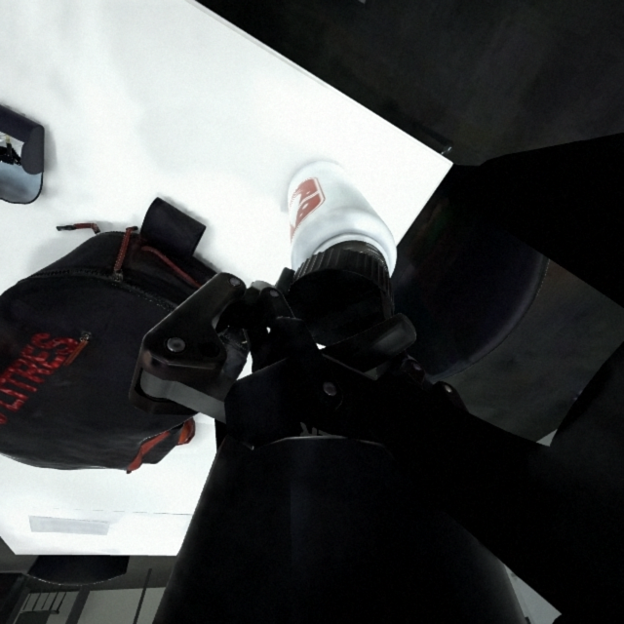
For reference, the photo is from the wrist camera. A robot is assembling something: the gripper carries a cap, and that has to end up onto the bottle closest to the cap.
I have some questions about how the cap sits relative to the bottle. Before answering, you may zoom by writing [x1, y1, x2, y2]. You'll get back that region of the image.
[250, 190, 450, 390]
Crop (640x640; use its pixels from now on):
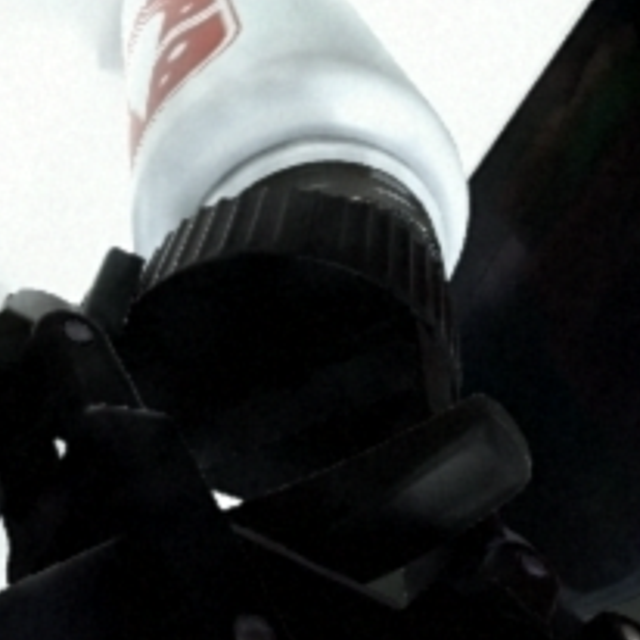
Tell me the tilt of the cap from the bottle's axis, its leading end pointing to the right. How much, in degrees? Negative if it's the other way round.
16.2
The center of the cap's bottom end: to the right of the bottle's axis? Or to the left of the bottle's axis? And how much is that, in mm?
9 mm left
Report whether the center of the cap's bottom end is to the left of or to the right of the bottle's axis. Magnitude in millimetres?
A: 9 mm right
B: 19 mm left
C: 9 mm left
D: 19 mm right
C
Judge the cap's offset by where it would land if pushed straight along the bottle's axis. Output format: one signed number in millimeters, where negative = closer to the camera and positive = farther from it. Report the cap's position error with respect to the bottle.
-9
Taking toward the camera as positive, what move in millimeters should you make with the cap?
-9 mm
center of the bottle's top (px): (327, 307)
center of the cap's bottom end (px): (292, 326)
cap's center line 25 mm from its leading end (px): (277, 406)
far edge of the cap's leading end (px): (328, 436)
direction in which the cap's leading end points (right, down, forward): [0.19, -0.68, 0.71]
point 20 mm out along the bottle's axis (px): (344, 358)
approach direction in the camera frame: [-0.08, -0.63, 0.78]
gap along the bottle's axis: 16 mm
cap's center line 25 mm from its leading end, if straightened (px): (313, 399)
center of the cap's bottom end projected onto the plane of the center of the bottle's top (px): (281, 287)
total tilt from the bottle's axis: 16.2°
